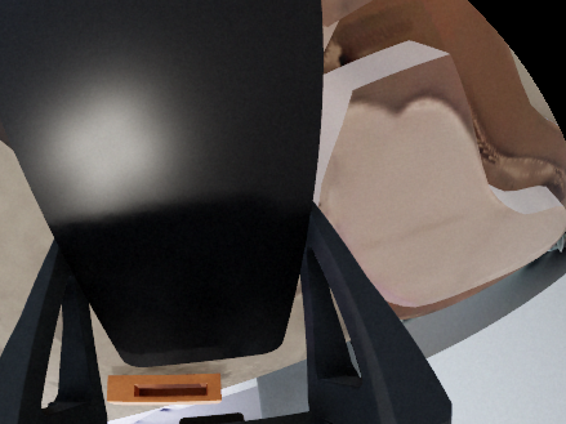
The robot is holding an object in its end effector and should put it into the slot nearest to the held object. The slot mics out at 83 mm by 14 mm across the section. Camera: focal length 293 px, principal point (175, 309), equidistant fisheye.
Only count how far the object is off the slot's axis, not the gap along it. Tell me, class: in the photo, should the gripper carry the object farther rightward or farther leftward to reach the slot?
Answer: It should carry it farther leftward.

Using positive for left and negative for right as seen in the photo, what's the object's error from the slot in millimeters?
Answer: -31.4 mm

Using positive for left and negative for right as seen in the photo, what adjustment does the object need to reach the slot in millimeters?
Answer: +31.4 mm

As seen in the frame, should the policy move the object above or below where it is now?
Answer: Above

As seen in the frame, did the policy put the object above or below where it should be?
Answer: Below

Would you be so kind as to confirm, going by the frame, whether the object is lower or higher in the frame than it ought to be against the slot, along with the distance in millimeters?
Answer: Lower, 6.1 mm

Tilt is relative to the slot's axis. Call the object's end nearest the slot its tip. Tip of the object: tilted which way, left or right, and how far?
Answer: 5° to the right

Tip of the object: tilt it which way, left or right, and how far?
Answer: 5° to the left

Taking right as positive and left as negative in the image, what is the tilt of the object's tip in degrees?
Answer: 5°

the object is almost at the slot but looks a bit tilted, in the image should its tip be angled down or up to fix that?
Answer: its tip should be angled up.

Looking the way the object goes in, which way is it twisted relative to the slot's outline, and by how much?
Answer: Counterclockwise, 3°
